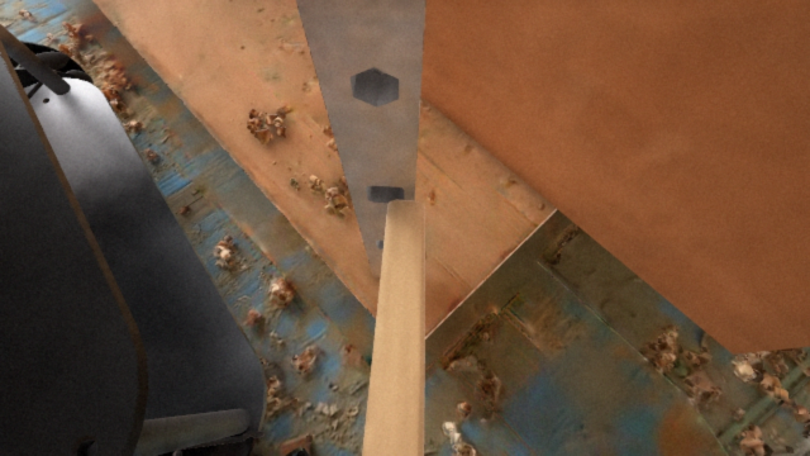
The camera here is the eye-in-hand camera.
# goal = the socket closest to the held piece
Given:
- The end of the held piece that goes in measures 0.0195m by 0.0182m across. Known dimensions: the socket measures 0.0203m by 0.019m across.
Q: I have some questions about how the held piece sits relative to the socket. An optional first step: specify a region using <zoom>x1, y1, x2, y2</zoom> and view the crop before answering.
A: <zoom>320, 160, 510, 350</zoom>
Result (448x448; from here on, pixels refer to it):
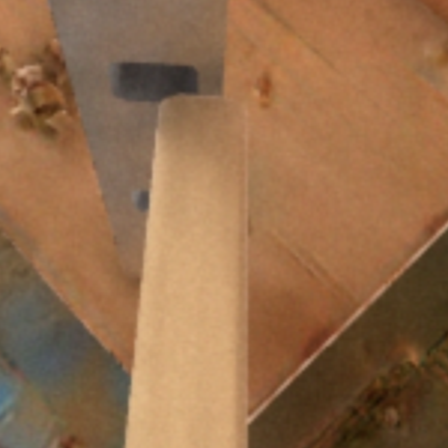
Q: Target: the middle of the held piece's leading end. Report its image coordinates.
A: (202, 122)
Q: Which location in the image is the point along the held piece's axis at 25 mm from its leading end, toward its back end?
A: (198, 198)
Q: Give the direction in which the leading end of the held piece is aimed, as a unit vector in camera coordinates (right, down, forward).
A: [0.03, -0.65, 0.76]
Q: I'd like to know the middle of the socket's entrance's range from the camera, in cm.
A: 20.5 cm
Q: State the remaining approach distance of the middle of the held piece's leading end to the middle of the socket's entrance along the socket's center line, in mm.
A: 9.2 mm
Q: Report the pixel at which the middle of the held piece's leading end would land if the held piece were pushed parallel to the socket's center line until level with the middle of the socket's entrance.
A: (204, 86)
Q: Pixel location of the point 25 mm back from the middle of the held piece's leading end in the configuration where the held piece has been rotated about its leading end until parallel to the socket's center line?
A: (196, 228)
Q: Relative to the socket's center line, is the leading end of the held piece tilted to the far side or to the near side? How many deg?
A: 27° to the far side
